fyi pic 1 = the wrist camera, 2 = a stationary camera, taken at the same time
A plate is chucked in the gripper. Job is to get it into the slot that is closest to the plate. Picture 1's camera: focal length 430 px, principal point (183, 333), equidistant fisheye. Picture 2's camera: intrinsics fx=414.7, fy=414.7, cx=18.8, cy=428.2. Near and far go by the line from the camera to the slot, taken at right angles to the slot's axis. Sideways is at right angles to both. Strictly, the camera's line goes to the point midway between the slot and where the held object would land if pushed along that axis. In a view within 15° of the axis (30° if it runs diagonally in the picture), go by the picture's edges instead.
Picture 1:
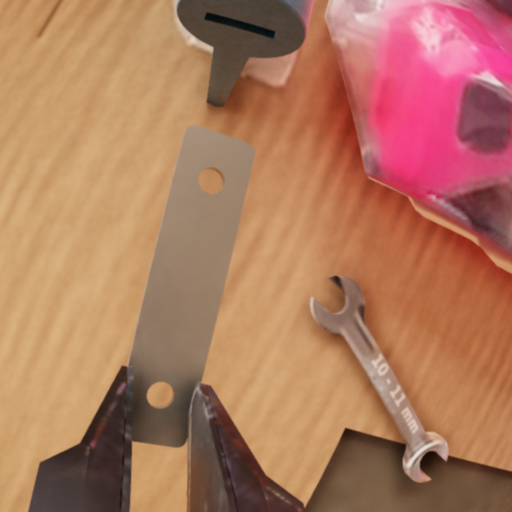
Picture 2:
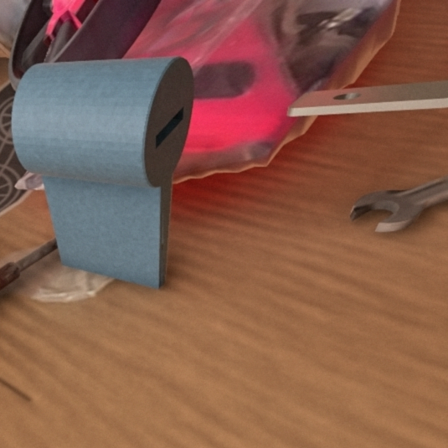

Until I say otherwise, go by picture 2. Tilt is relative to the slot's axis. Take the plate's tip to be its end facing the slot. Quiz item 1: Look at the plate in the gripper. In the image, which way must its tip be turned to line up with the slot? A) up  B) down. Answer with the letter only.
A
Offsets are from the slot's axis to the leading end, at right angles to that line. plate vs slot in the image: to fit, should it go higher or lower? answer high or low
low
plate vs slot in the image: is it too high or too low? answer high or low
high
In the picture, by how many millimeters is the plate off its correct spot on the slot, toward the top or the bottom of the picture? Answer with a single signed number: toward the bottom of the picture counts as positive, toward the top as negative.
-5.8 mm
